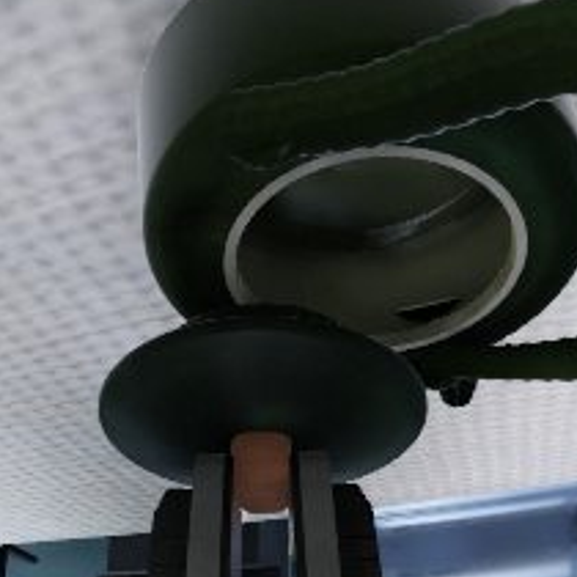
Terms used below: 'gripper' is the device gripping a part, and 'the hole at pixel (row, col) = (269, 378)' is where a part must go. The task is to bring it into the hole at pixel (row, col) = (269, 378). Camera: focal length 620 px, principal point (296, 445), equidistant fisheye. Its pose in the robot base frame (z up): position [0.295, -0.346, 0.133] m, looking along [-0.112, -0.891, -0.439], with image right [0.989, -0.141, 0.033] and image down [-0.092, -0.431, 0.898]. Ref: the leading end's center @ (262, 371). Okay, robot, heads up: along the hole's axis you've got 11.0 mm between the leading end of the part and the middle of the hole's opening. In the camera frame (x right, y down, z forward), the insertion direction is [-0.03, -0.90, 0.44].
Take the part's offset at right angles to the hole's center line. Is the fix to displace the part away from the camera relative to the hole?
No
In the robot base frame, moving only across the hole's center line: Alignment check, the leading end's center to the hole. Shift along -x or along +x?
+x
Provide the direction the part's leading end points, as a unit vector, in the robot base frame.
[0.00, -0.02, -1.00]
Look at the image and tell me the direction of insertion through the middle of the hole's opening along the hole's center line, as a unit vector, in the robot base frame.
[0.00, 0.00, -1.00]
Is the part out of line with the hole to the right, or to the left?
left
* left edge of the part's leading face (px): (158, 379)
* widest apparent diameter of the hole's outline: 282 px
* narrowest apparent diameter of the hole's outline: 187 px
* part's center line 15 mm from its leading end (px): (262, 439)
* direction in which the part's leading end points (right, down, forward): [-0.03, -0.89, 0.46]
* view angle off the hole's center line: 48°
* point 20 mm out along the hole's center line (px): (390, 358)
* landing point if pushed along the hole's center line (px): (262, 326)
